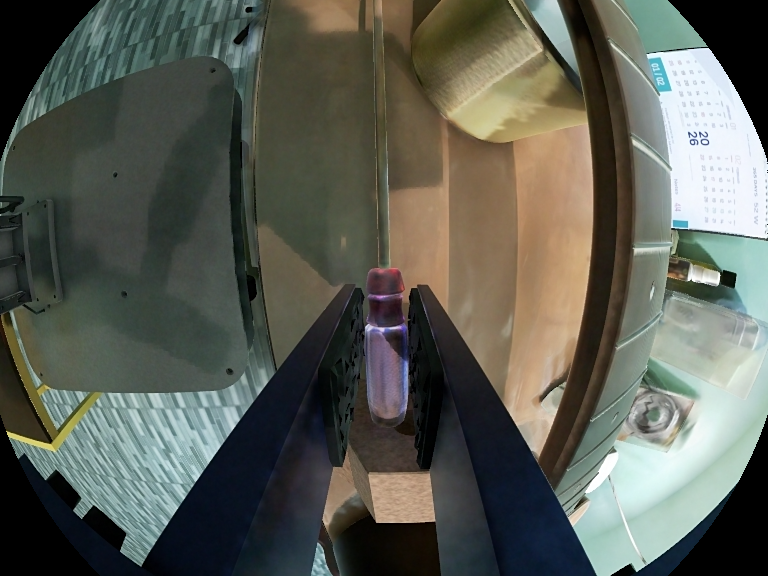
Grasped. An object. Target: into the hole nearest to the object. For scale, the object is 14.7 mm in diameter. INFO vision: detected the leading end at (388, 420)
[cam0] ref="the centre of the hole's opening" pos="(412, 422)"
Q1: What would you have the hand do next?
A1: Tilt the object's tail end 7° closer to the camera, pivoting on its leading end. Shift the object 9 mm right and 1 mm farther from the camera. Then guide it straight in.
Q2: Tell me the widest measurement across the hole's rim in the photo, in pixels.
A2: 40
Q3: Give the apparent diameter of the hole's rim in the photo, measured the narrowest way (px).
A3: 26
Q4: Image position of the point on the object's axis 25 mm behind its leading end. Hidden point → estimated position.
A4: (386, 361)
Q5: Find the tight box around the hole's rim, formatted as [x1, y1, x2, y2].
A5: [392, 409, 432, 435]
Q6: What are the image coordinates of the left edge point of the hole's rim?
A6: (392, 422)
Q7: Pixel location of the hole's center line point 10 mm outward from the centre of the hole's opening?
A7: (412, 402)
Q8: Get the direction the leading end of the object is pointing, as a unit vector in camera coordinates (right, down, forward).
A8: [0.03, 0.99, 0.14]
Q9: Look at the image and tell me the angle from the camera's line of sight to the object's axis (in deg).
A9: 55
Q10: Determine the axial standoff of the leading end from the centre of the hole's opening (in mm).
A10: 2
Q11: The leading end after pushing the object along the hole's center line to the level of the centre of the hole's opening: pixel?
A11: (388, 424)
